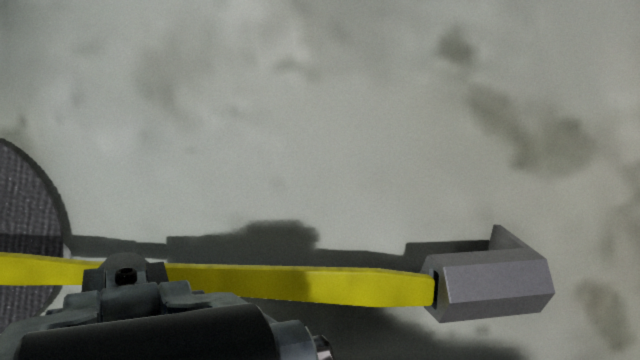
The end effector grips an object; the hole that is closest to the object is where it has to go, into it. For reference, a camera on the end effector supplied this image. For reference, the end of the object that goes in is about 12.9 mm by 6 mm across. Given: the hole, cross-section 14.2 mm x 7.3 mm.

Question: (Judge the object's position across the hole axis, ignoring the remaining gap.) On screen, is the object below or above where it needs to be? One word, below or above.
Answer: below

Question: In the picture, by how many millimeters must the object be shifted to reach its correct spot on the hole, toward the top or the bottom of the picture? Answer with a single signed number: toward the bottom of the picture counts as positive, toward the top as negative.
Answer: -1 mm

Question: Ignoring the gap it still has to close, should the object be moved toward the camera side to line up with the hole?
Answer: No

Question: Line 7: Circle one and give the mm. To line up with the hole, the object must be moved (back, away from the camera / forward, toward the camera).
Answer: Back, away from the camera, 3 mm

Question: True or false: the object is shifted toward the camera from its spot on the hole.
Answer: True

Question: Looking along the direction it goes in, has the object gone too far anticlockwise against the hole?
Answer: Yes

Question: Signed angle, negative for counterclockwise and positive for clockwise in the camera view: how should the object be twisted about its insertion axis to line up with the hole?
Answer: 6.1°

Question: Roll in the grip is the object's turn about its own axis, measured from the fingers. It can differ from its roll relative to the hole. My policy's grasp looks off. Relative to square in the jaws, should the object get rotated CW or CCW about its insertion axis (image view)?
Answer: CW

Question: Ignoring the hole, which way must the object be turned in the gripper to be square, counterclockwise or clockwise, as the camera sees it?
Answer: It must be turned clockwise in the gripper.

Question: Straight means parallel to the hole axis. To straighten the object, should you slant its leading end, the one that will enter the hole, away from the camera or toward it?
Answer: away

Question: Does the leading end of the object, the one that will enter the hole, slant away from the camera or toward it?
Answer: toward

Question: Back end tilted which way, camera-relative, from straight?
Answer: Away from the camera.

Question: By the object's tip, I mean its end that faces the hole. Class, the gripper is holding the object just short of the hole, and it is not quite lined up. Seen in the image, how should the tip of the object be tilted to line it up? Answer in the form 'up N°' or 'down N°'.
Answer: up 7.8°

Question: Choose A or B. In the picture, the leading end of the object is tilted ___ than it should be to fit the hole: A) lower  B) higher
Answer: A
